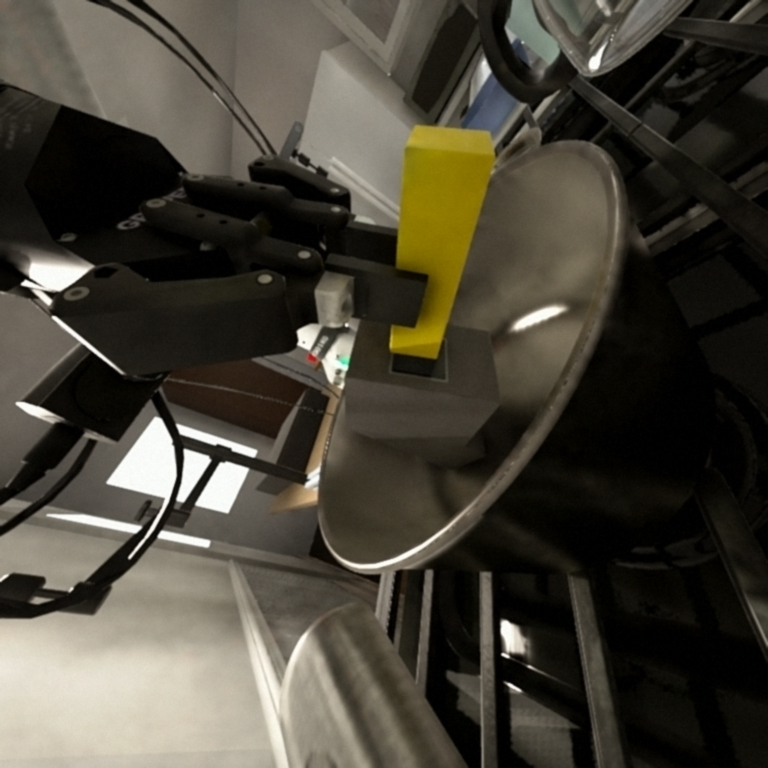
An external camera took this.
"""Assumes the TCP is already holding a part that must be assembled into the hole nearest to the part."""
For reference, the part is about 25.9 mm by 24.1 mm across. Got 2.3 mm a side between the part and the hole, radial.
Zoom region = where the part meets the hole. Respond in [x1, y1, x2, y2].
[250, 60, 570, 380]
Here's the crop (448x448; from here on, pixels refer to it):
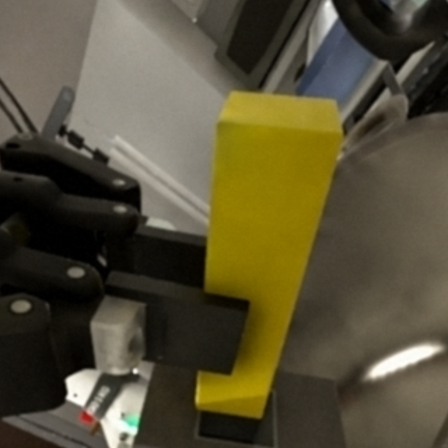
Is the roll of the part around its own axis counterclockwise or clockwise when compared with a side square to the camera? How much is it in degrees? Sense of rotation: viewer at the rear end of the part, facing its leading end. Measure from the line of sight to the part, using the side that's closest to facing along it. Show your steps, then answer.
Across its leading end, its midline runs from (200, 385) to (263, 394)
Square to the camera, that would run from (201, 384) to (263, 394)
So it's rolled about 1° counterclockwise
Answer: Counterclockwise, 1 degree
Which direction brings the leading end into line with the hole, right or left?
Right
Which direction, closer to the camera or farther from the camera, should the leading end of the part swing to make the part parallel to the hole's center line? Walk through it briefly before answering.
If it were straight, the part would be seen about 48° from end-on
It's seen about 46° from end-on
Its rear end leans 48 - 46 = 2° closer to the camera, so its leading end points farther from the camera
Answer: Closer
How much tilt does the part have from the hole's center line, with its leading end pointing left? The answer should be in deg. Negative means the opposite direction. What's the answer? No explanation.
-4
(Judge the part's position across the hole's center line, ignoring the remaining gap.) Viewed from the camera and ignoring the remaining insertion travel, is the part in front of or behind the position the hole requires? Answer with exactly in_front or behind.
behind
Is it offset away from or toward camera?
Away
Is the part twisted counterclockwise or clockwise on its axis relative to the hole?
Clockwise
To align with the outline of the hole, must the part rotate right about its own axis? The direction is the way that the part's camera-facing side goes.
Yes
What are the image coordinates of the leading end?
(231, 389)
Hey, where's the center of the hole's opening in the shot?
(237, 412)
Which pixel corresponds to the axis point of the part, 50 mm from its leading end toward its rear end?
(255, 258)
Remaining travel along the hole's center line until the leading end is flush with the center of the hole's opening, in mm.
7.7 mm
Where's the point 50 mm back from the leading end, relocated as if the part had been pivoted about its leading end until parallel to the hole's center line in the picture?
(267, 257)
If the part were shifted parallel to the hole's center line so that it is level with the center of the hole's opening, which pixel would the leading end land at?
(228, 403)
